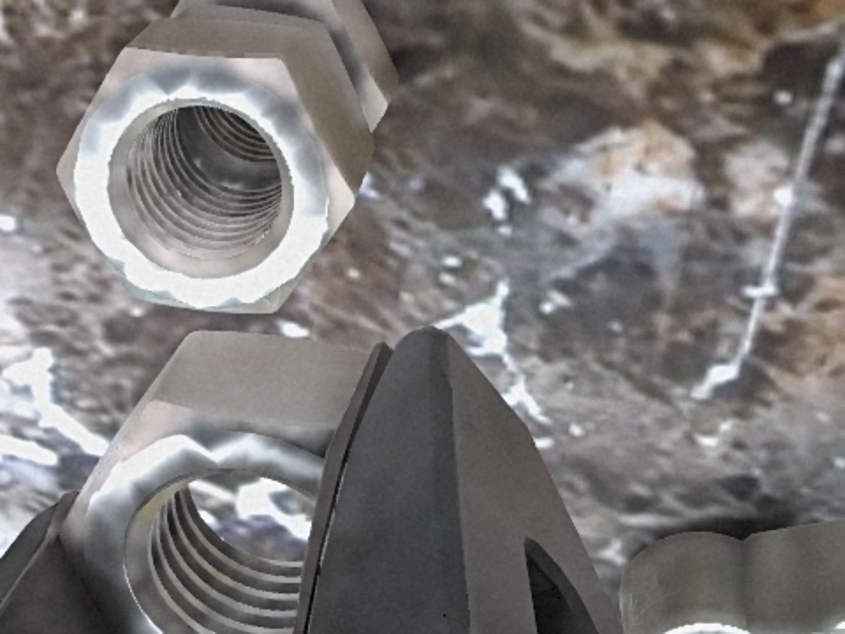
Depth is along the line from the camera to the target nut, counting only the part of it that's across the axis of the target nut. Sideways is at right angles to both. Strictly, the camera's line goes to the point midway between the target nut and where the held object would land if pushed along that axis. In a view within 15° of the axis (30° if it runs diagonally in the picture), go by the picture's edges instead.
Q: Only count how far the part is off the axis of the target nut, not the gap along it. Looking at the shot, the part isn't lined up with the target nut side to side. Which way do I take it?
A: Left

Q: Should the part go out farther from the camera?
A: No
